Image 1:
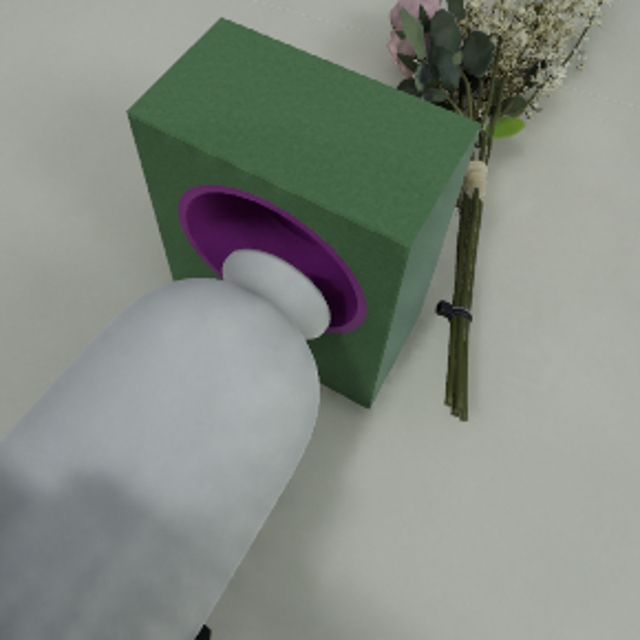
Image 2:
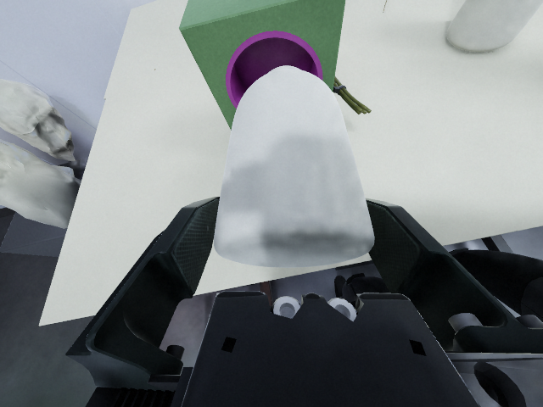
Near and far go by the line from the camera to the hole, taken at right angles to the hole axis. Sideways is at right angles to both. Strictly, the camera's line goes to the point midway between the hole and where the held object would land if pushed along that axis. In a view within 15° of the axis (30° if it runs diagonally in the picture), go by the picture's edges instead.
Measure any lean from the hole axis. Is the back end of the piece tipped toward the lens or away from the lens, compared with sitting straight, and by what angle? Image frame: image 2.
Toward the lens, 6°

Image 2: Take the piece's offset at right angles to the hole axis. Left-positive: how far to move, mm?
9 mm
